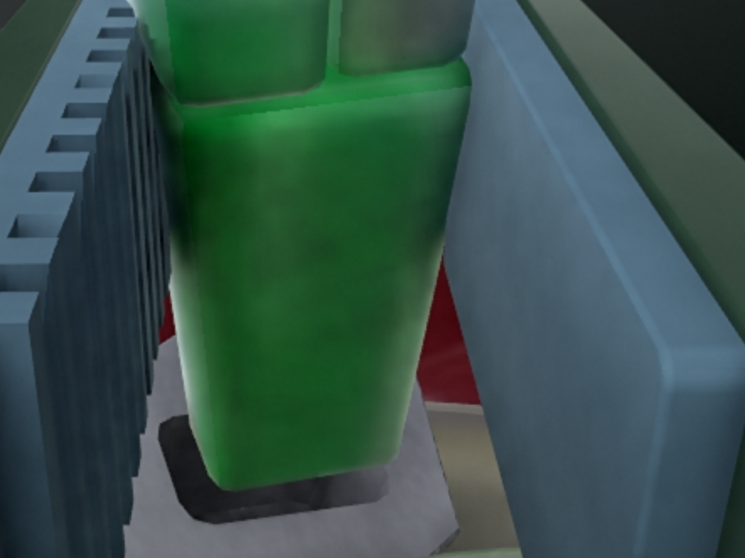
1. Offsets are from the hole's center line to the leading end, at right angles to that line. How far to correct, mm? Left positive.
1.6 mm

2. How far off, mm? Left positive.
-1.6 mm

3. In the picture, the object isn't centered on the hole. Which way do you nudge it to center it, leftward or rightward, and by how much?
Leftward, 1.6 mm

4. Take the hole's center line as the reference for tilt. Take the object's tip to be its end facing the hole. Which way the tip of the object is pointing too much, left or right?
It points too much to the right.

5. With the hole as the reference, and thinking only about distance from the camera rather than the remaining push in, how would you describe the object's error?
Further from the camera than the target

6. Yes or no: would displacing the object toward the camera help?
Yes

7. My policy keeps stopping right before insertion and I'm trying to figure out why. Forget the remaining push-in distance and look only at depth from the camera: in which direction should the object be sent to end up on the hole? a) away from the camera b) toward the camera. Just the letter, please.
b
